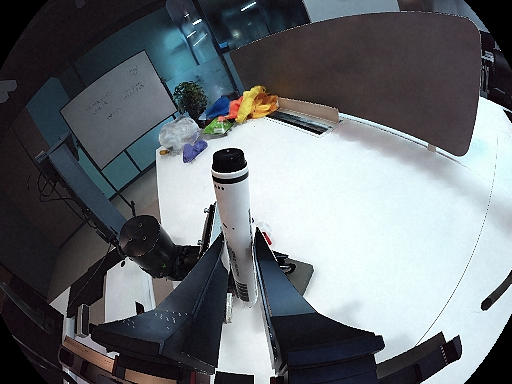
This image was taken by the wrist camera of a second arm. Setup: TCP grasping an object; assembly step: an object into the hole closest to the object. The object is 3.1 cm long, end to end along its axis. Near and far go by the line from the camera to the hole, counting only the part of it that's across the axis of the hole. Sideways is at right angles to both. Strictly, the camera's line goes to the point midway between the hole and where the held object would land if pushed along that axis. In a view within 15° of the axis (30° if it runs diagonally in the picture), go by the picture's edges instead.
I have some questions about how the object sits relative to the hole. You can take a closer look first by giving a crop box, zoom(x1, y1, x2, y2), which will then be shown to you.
zoom(220, 220, 320, 320)
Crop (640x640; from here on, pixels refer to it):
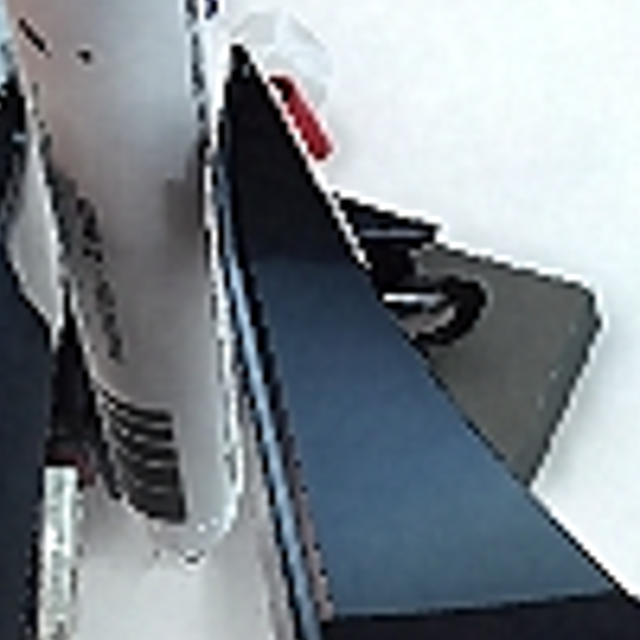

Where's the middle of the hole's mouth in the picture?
(447, 309)

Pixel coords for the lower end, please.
(416, 318)

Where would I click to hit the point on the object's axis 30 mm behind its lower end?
(385, 268)

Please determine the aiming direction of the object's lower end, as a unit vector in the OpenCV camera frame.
[0.35, 0.69, 0.63]

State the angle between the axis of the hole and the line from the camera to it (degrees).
26°

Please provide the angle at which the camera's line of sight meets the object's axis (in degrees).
26°

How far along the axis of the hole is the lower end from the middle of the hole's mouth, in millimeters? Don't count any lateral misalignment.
Unclear at this size: roughly 0 to 19 mm. A closer look would help.

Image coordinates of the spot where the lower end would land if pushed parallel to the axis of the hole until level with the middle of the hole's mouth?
(422, 328)

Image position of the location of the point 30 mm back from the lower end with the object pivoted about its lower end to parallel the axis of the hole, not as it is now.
(385, 268)

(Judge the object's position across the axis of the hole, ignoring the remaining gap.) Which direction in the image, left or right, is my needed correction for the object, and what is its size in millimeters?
Right, 8 mm
